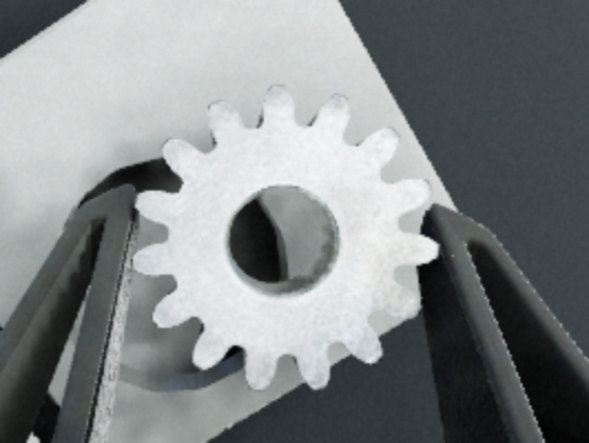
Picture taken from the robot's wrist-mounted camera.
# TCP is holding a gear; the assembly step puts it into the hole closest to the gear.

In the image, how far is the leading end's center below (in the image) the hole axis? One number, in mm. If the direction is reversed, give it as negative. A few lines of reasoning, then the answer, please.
Leading end at x=272, y=239, hole at x=170, y=278
Gap along the axis ≈ 16.8 mm
Pushed straight in, it lands at x=260, y=228
Its miss has a component of 49.1 px up in the image
Scale that way ≈ 5.2 px/mm
Offset = 49.1 / 5.2 = 9.4 mm
Answer: -9.4

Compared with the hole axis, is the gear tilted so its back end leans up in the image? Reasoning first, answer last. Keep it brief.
Leading end at x=272, y=239
20 mm back along its center line: x=280, y=240
If it were straight, that would be at x=291, y=255
The difference has a component of 14.8 px up in the image
At about 6.93 px/mm, that's 14.8 / 6.93 = 2.1 mm
Its back end leans asin(2.1 / 20) = 6° that way, so its leading end points down in the image
Answer: yes

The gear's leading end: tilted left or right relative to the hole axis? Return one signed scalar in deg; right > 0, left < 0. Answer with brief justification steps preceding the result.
Leading end at x=272, y=239
20 mm back along its center line: x=280, y=240
If it were straight, that would be at x=291, y=255
The difference has a component of 11.0 px left
At about 6.95 px/mm, that's 11.0 / 6.95 = 1.6 mm
Its back end leans asin(1.6 / 20) = 5° that way, so its leading end points right
Answer: 5

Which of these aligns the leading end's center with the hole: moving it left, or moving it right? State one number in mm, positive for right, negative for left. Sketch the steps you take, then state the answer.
Leading end at x=272, y=239, hole at x=170, y=278
Gap along the axis ≈ 16.8 mm
Pushed straight in, it lands at x=260, y=228
Its miss has a component of 89.4 px right
Scale that way ≈ 5.24 px/mm
Offset = 89.4 / 5.24 = 17.1 mm
Answer: -17.1
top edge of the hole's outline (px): x=170, y=157
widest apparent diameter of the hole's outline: 237 px
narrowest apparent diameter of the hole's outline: 232 px
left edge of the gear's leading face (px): x=147, y=239
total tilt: 8 degrees
